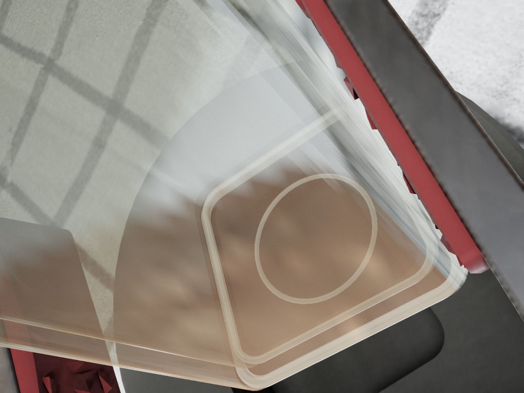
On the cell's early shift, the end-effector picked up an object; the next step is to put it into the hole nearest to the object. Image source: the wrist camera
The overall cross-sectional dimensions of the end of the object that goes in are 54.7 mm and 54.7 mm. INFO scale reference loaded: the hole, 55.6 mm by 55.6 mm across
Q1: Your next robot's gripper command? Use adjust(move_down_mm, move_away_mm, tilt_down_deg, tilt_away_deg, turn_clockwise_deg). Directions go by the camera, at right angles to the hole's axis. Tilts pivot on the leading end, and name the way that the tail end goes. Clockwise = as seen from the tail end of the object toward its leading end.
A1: adjust(15.6, 10.7, 17, -4, -6)
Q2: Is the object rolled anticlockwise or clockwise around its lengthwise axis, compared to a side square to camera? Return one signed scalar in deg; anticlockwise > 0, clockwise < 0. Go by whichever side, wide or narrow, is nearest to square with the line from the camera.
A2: -28
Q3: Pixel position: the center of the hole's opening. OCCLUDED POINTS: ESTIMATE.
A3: (293, 302)
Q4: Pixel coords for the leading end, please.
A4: (313, 236)
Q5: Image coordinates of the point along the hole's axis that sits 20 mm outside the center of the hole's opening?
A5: (250, 307)
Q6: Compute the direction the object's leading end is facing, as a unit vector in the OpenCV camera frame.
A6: [0.55, 0.40, 0.73]
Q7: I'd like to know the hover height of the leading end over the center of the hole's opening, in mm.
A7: 10.7 mm
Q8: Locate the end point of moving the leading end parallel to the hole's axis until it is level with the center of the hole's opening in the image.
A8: (332, 239)
